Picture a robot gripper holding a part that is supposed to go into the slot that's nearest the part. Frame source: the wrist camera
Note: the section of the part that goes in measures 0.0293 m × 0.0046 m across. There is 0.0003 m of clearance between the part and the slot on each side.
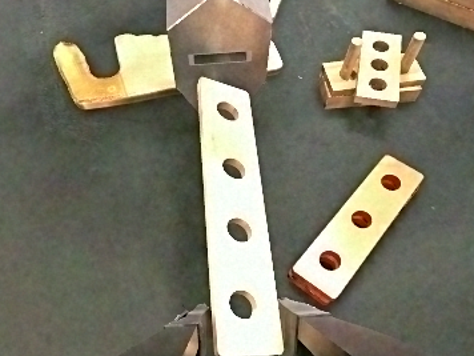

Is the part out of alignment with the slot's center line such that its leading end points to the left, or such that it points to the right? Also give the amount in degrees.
left, 1°

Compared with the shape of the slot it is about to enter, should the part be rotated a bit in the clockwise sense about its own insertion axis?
No

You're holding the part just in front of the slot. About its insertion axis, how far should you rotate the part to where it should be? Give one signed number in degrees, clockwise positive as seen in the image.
-23°

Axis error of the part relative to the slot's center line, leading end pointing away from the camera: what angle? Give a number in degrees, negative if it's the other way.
0

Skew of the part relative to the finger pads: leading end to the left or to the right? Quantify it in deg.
left, 1°

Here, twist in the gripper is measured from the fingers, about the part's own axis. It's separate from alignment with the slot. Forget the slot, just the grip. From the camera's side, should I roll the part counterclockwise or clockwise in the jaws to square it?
counterclockwise

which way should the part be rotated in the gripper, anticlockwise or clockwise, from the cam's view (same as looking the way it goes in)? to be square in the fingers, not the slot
anticlockwise

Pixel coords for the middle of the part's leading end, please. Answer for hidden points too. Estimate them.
(223, 87)

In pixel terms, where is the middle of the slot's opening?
(220, 58)

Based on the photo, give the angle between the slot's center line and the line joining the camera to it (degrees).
34°

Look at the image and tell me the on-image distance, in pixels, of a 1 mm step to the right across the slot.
1.8

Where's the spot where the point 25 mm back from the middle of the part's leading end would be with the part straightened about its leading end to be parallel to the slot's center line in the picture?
(226, 121)

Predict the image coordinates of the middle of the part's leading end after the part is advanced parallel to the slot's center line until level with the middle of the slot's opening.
(221, 63)
